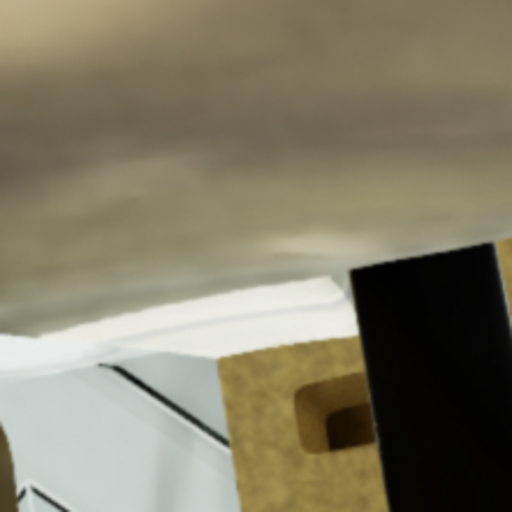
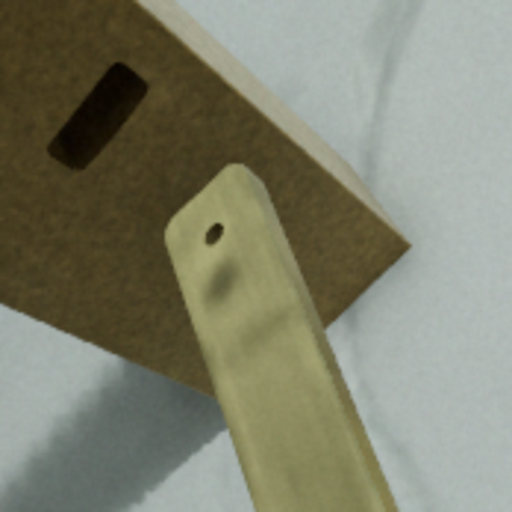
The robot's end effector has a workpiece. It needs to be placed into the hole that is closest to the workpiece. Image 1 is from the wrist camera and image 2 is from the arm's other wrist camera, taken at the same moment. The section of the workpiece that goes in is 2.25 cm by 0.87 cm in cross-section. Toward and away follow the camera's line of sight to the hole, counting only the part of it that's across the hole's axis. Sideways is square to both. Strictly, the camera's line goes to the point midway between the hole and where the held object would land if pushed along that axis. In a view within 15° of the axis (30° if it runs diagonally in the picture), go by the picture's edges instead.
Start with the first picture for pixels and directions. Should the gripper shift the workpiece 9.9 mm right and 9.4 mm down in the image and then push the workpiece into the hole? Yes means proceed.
No. Tilt the workpiece's tail end 6.9° left and 6.9° up in the image, pivoting on its leading end. Then make that move, and push it straight in.
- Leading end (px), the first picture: (282, 316)
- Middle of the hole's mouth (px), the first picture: (376, 405)
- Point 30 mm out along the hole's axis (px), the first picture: (351, 381)
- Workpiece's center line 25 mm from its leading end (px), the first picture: (275, 310)
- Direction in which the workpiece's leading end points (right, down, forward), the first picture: [-0.01, 0.03, 1.00]
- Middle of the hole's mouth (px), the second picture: (98, 119)
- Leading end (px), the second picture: (210, 200)
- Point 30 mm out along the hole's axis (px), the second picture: (149, 207)
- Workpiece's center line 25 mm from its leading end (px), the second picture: (241, 282)
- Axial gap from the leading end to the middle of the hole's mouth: 29.8 mm
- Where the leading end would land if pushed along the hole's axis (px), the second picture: (157, 116)
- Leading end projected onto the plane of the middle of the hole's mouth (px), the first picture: (312, 346)
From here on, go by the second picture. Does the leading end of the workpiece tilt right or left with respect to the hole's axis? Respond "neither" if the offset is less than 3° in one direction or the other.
Right
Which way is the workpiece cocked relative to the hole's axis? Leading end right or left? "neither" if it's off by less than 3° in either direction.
Right
